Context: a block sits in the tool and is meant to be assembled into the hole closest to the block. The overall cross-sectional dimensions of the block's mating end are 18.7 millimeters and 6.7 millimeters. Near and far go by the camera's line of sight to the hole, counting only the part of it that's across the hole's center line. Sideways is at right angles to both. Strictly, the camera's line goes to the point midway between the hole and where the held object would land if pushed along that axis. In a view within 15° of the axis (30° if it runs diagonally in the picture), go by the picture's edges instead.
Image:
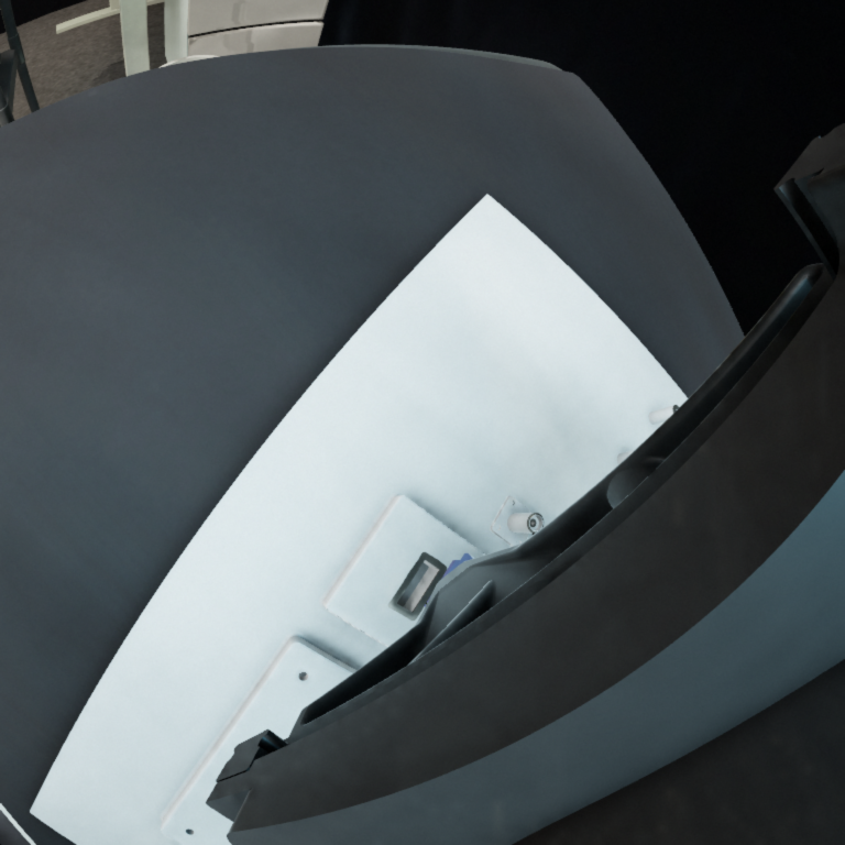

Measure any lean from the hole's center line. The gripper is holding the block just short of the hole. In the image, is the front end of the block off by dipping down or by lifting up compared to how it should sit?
down
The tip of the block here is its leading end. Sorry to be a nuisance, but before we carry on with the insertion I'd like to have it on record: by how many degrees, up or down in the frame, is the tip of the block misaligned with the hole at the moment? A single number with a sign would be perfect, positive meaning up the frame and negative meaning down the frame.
-6°
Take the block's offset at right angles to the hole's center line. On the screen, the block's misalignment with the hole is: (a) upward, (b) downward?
(a) upward
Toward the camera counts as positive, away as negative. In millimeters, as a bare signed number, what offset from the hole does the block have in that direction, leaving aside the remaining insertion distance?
-2
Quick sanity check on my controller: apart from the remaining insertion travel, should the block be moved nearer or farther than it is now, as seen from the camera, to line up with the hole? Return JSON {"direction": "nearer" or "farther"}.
{"direction": "nearer"}
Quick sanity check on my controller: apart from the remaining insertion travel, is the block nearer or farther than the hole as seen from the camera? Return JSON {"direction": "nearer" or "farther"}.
{"direction": "farther"}
